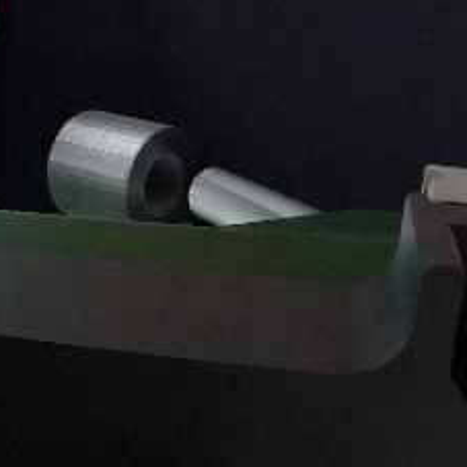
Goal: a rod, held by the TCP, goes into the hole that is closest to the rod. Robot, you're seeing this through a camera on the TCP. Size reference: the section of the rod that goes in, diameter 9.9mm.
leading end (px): (206, 191)
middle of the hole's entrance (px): (164, 184)
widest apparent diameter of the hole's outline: 63 px
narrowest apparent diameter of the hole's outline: 38 px
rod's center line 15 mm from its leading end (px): (259, 215)
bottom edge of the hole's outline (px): (156, 214)
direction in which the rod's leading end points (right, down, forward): [-0.72, -0.27, 0.63]
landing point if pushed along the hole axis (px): (178, 184)
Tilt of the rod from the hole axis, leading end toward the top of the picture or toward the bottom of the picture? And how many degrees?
up, 7°
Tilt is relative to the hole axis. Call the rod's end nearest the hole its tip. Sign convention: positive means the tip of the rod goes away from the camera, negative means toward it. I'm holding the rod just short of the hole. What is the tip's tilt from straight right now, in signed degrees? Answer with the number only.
12
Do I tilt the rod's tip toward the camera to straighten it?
Yes.
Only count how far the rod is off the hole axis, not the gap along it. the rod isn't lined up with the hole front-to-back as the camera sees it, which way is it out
back, away from the camera
